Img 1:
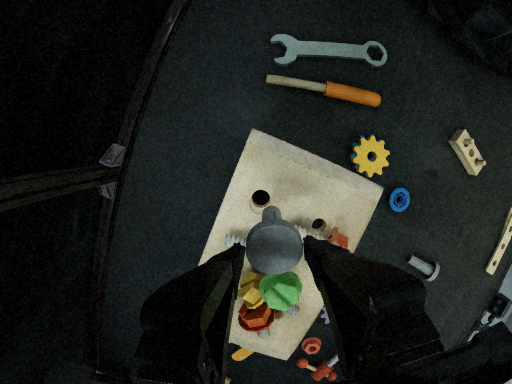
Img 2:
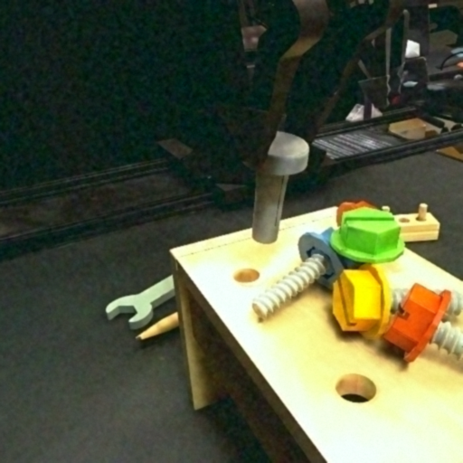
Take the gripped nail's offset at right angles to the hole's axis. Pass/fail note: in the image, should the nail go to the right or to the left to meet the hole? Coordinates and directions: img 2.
To the left
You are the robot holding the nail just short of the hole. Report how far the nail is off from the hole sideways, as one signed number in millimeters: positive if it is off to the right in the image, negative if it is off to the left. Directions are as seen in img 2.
+11.0 mm
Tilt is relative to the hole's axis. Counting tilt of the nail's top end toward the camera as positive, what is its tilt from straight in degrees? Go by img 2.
5.7°
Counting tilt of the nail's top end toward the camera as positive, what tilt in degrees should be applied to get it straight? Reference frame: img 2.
-5.7°
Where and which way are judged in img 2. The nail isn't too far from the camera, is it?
Yes, it is.
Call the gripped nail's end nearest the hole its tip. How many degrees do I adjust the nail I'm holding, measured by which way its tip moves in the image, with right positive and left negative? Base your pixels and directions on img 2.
7.3°
